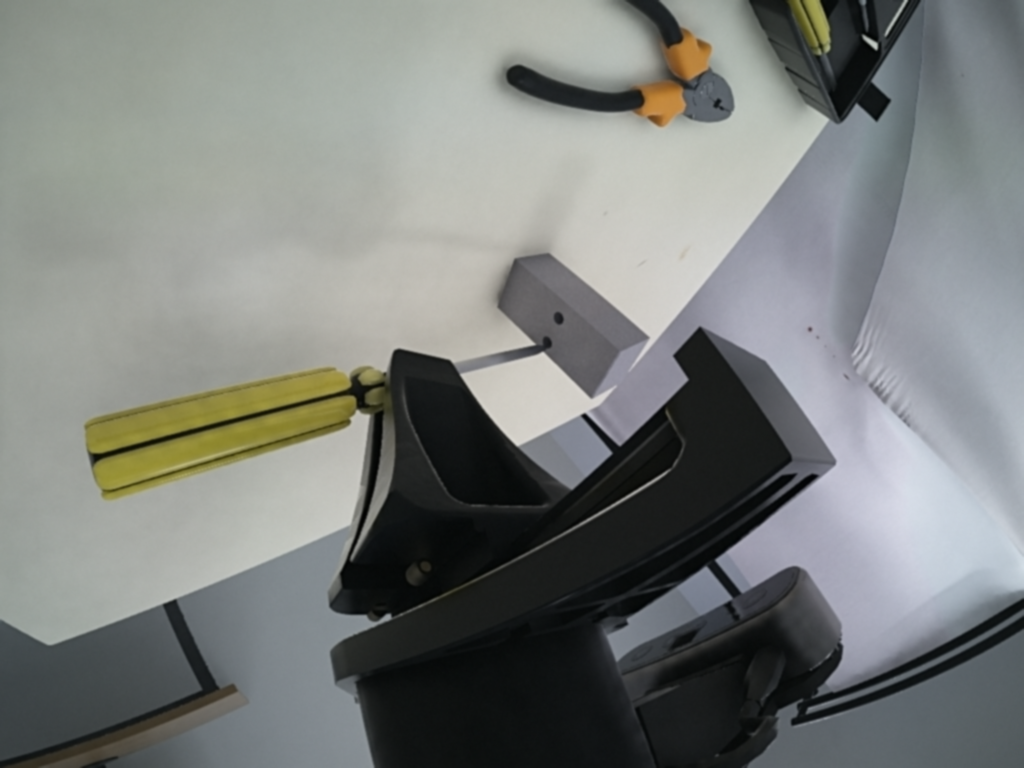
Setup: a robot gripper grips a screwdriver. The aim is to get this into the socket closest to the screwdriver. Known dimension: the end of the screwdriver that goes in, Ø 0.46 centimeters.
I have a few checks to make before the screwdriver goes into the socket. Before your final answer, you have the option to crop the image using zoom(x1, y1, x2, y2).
zoom(470, 300, 570, 400)
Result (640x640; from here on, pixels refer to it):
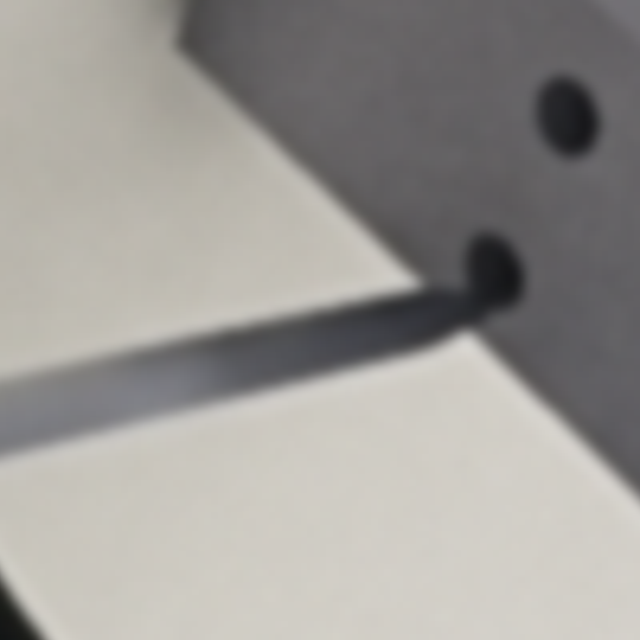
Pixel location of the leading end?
x=485, y=305
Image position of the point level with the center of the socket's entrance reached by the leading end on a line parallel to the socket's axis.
x=501, y=299
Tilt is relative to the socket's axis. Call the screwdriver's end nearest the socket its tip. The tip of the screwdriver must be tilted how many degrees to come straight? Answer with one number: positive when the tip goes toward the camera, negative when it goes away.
+13°
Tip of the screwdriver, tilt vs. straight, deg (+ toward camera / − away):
-13°
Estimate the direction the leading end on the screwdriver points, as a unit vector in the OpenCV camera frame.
[0.59, -0.19, 0.78]
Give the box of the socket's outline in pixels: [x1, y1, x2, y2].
[463, 232, 525, 312]
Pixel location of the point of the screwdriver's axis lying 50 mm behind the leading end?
x=23, y=412
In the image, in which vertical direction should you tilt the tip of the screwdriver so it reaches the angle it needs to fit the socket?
Up
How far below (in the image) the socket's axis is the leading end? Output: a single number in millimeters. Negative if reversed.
2.0
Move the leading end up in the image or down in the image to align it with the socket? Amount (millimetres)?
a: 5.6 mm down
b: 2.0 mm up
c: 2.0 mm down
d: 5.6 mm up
b
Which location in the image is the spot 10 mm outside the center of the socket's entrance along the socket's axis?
x=398, y=307
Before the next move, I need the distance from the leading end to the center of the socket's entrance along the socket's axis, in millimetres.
1.7 mm
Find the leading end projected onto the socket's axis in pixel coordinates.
x=478, y=278
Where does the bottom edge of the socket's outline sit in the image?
x=508, y=311
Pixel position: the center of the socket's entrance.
x=494, y=272
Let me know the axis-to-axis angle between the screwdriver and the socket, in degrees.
13 degrees
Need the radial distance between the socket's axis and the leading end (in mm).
2.0 mm
